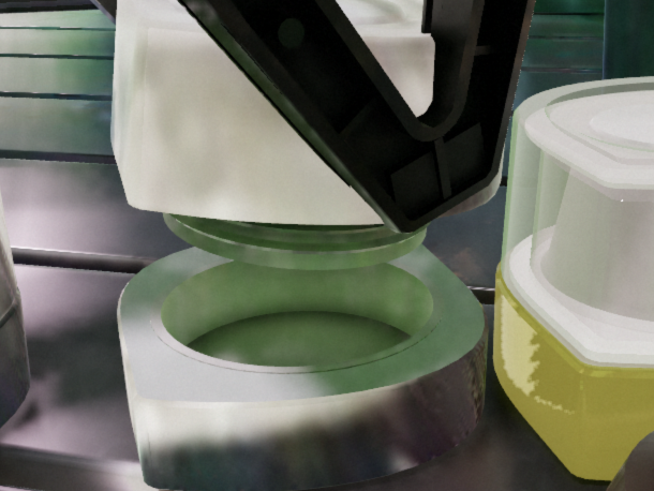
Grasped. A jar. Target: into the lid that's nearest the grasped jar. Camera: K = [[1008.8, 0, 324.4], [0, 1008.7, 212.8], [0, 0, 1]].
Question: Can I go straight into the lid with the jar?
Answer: Not yet. Swing the jar's upper end 6 degrees to the left, pivoting on its lower end. Then push it straight in.

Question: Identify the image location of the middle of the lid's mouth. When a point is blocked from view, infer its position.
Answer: (297, 300)

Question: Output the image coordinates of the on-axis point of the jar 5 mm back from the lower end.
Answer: (298, 181)

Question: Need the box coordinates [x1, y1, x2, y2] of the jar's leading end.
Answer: [163, 174, 425, 270]

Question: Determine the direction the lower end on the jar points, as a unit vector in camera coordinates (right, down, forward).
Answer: [-0.08, 0.93, 0.35]

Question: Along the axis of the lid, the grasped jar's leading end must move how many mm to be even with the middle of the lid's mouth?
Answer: 12.6 mm

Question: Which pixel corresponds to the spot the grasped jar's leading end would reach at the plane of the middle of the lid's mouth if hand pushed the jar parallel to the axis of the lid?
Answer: (298, 301)

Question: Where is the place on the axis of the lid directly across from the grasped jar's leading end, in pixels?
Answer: (293, 216)
